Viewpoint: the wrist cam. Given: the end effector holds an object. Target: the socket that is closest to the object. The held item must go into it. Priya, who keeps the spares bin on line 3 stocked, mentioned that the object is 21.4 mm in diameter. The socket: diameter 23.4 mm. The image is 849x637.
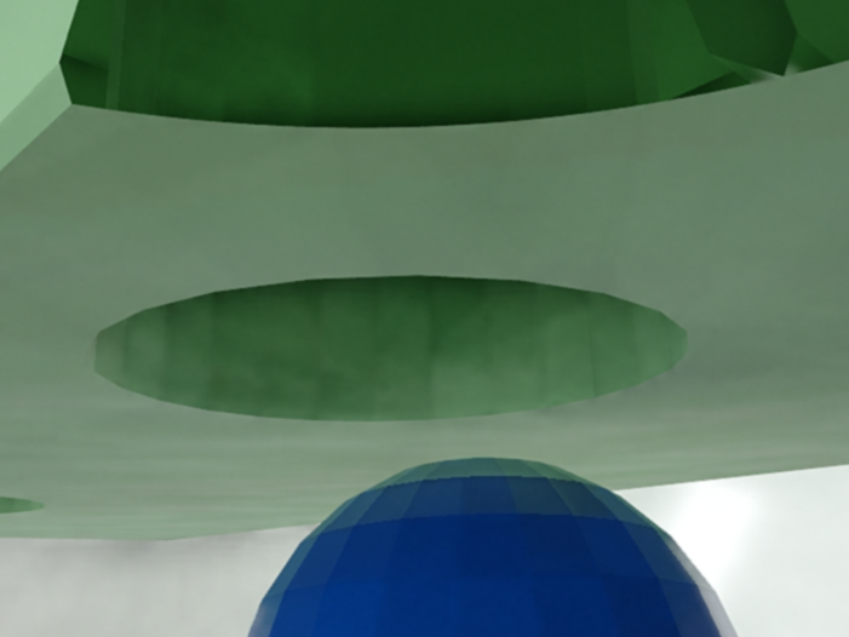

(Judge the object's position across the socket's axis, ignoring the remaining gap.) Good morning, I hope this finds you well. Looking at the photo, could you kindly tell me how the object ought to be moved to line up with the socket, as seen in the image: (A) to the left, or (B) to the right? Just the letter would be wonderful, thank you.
A

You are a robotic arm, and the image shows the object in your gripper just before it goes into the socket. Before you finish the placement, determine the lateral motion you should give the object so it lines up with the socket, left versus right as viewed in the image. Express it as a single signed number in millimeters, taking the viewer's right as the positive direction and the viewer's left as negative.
-4 mm

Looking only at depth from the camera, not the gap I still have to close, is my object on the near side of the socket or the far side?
It's on the far side.

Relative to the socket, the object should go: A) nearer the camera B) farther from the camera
A

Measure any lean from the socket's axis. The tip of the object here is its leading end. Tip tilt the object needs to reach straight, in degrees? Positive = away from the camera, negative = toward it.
-7°

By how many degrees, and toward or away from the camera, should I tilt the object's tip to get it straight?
7 degrees, toward the camera.

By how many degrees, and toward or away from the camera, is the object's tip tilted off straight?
7 degrees, away from the camera.
